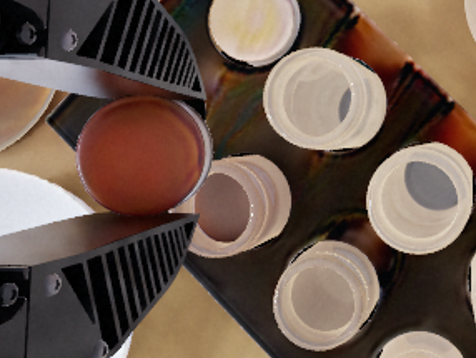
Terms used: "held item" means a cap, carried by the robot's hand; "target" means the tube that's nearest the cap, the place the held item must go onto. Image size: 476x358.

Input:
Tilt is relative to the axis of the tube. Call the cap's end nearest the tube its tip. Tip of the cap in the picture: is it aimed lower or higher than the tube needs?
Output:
higher
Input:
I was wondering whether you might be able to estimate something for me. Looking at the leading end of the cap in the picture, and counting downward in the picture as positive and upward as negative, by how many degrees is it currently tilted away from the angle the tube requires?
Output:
-3.0°
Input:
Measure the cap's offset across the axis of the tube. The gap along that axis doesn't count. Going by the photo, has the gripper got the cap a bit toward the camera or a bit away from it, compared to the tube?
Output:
A bit away from the camera, 8.0 mm.
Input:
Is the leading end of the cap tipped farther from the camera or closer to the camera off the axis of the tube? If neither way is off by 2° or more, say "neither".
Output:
farther
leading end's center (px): (151, 153)
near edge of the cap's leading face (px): (212, 142)
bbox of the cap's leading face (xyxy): [88, 94, 212, 212]
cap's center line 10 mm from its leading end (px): (144, 154)
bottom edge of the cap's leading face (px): (160, 211)
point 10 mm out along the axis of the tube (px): (198, 214)
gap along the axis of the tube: 14.9 mm
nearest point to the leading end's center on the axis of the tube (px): (190, 216)
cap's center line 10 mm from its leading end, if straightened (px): (133, 154)
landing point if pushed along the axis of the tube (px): (175, 151)
